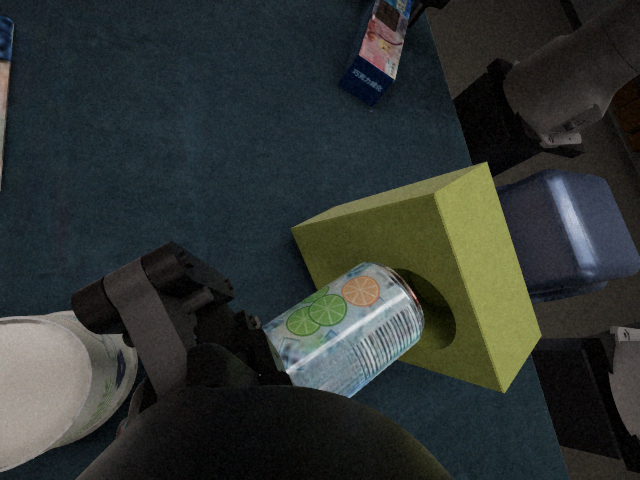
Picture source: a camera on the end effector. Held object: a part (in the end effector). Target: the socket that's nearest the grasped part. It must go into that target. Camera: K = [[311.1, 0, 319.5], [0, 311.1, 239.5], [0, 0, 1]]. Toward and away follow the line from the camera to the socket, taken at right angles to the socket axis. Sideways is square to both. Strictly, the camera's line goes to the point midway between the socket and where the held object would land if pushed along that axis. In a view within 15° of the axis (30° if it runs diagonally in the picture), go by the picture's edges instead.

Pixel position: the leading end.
(392, 297)

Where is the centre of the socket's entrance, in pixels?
(411, 309)

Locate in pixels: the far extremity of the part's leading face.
(381, 308)

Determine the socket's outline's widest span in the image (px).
99

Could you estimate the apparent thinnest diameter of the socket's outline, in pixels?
57

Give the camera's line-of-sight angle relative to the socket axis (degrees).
51.8

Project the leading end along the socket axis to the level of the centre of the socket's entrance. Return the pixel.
(400, 290)

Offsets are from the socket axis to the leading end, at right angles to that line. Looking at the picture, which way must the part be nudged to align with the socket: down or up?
Down

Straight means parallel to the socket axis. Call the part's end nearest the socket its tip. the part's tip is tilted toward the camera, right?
yes

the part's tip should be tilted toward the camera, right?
no
